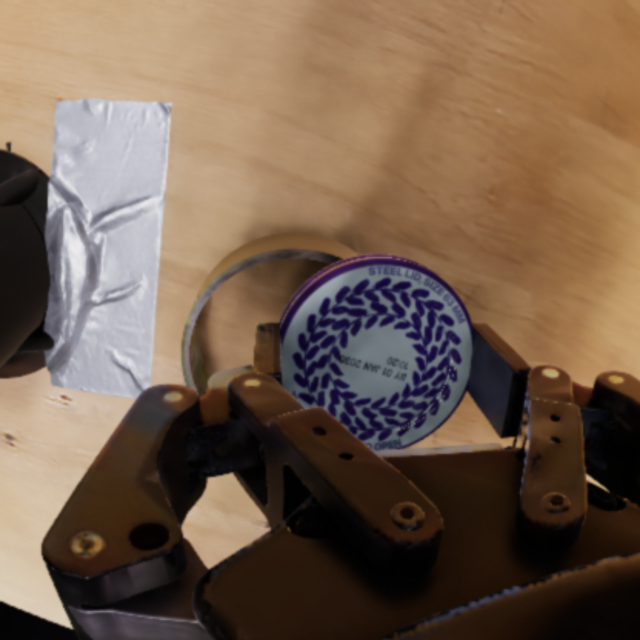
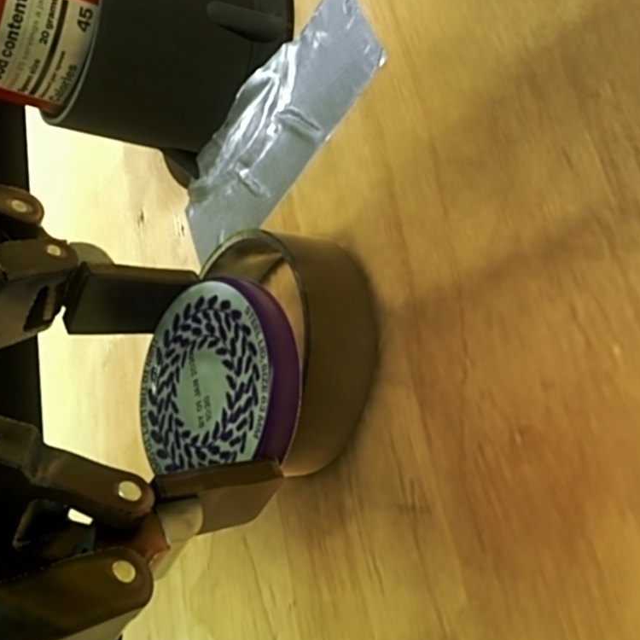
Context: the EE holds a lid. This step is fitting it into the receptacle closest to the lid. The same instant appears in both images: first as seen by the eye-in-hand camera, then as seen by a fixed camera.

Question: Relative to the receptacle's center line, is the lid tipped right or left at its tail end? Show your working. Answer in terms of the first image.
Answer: Leading end at (374, 354)
10 mm back along its center line: (380, 364)
If it were straight, that would be at (378, 367)
The difference has a component of 1.8 px right
At about 3.22 px/mm, that's 1.8 / 3.22 = 0.6 mm
Its tail end leans asin(0.6 / 10) = 3° that way, so its leading end points left
=> right
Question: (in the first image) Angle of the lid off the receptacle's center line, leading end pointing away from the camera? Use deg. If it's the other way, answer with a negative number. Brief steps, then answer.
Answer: Leading end at (374, 354)
10 mm back along its center line: (380, 364)
If it were straight, that would be at (378, 367)
The difference has a component of 2.2 px closer to the camera
At about 2.92 px/mm, that's 2.2 / 2.92 = 0.8 mm
Its tail end leans asin(0.8 / 10) = 5° that way, so its leading end points farther from the camera
=> +5
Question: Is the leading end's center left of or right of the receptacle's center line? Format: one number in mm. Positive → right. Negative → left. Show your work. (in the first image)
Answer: Leading end at (374, 354), receptacle at (293, 362)
Gap along the axis ≈ 18.3 mm
Pushed straight in, it lands at (366, 334)
Its miss has a component of 77.4 px right
Scale that way ≈ 2.77 px/mm
Offset = 77.4 / 2.77 = 27.9 mm
=> +27.9
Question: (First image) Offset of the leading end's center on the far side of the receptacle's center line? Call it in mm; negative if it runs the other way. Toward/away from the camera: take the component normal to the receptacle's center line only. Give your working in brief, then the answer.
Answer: The first image: leading end at (374, 354), receptacle at (293, 362)
The second image: leading end at (225, 392), receptacle at (236, 353)
Let g be the gap along the axis, d the offset away from the first image's camera, and s the offset to the right in the first image
s ≈ 27.9 mm
In the first image it looks -2.2 mm out along the axis: 0.41 g + 0.9 d - 0.17 s = -2.2
In the second image it looks 2.1 mm out along the axis: 0.85 g + 0.3 d - 0.43 s = 2.1
Solving: g = 18.6 mm, d = -5.6 mm
=> -5.6
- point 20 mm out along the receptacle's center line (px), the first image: (293, 386)
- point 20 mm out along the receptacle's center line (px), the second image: (181, 349)
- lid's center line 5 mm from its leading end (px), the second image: (211, 391)
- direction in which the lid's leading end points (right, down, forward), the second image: [0.71, 0.13, 0.70]
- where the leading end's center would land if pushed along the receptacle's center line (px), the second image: (278, 395)
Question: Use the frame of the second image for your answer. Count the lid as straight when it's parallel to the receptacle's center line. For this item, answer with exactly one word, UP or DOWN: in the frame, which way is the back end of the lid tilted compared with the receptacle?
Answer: UP
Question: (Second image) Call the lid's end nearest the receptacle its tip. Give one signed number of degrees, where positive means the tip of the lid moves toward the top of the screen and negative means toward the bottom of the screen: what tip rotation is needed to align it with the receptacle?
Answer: 2
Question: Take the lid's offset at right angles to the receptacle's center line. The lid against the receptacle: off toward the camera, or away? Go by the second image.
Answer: toward the camera
